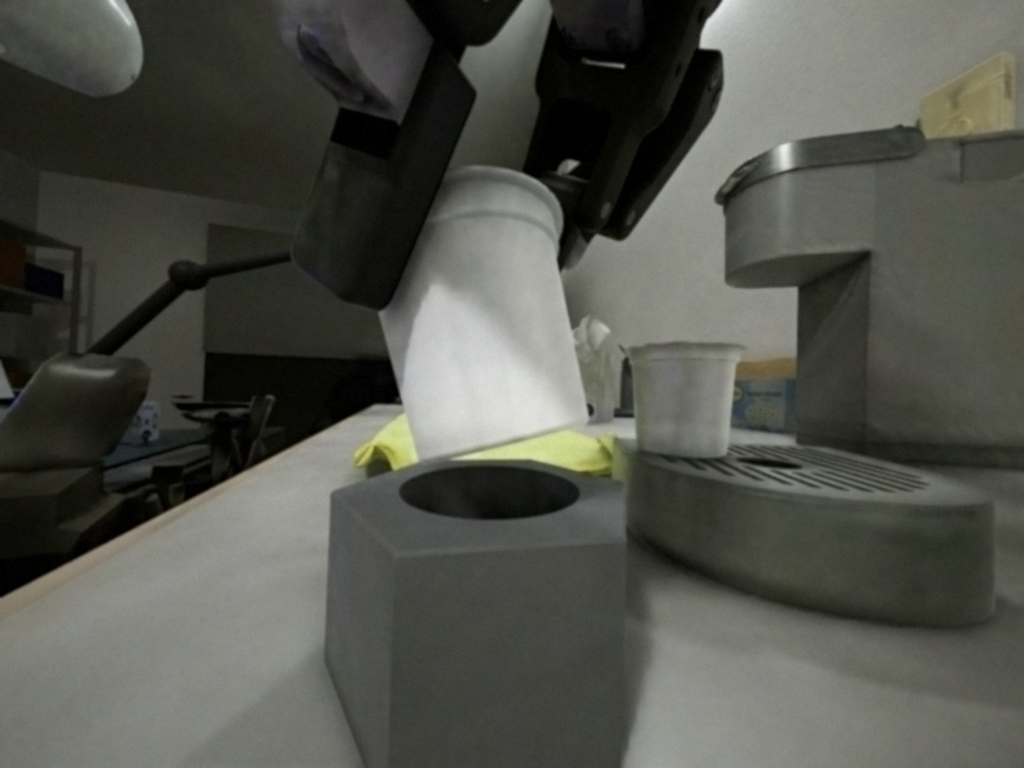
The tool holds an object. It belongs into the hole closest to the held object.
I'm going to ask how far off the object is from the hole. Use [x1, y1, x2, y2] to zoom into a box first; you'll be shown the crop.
[260, 130, 750, 620]
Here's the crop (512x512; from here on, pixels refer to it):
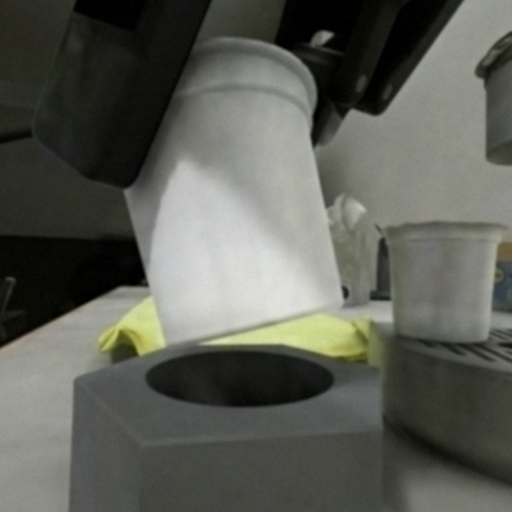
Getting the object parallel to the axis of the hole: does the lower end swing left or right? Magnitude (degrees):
left, 15.0°
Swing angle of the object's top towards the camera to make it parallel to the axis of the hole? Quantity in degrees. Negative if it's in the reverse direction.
8.5
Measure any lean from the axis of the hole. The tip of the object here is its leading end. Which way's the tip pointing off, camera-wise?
Toward the camera.
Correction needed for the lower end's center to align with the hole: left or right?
left
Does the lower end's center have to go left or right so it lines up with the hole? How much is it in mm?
left, 3.0 mm
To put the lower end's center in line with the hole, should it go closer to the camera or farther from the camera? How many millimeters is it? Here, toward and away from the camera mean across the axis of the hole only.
farther, 5.0 mm
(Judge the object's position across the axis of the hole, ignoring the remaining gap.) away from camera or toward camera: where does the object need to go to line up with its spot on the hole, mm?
away from camera, 5.0 mm
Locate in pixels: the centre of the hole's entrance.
(241, 371)
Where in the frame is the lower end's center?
(257, 327)
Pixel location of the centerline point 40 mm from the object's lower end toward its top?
(214, 148)
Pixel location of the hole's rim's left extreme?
(148, 369)
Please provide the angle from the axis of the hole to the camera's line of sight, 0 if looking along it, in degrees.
73.9°
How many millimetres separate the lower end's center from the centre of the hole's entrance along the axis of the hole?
10.3 mm
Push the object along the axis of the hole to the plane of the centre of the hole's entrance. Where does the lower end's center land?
(255, 379)
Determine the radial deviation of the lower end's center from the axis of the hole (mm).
5.9 mm
